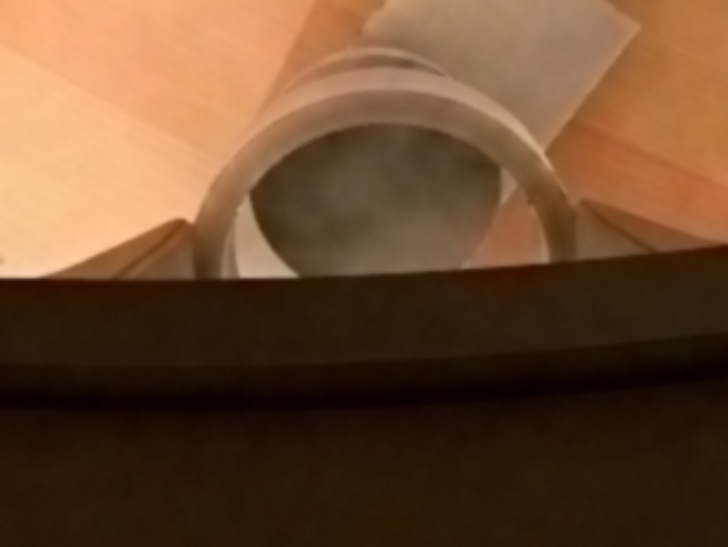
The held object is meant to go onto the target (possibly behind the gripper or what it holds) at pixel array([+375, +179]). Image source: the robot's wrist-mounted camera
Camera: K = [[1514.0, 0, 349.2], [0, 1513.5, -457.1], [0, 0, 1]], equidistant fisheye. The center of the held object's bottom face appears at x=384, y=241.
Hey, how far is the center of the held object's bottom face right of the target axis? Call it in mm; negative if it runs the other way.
0.9
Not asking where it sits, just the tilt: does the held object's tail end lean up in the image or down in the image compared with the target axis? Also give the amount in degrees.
6 deg down
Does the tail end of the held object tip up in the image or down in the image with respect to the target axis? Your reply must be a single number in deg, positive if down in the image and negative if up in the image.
6
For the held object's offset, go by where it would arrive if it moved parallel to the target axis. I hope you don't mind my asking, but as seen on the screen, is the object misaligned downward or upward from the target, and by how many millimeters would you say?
Downward, 6.7 mm
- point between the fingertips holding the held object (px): x=376, y=245
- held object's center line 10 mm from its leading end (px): x=385, y=266
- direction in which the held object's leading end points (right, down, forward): [0.01, 0.20, 0.98]
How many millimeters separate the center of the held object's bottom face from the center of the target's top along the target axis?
Can't tell exactly from nearly end-on: about 0 to 12 mm. A look from the side would help.
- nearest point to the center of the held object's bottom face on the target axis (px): x=376, y=183
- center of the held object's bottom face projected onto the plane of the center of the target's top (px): x=383, y=236
